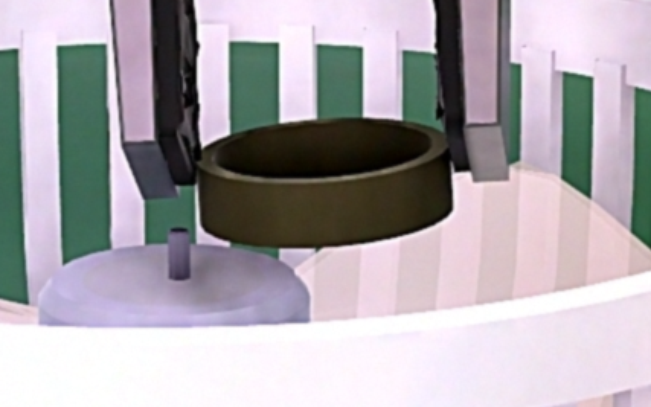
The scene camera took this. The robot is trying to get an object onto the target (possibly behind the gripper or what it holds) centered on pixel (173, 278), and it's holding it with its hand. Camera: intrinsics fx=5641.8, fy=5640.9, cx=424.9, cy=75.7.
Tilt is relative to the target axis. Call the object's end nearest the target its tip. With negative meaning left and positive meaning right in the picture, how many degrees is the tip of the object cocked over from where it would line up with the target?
4°
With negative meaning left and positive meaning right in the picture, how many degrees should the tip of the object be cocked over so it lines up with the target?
-4°
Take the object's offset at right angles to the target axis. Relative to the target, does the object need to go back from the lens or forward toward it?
Forward toward the lens, 2.4 mm.
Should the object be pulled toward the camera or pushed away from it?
pulled
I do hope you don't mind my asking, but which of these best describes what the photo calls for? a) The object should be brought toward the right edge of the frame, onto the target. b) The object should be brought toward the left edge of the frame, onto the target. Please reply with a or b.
b
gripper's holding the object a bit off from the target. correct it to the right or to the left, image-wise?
to the left
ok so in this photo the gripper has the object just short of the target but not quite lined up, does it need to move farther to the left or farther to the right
farther to the left
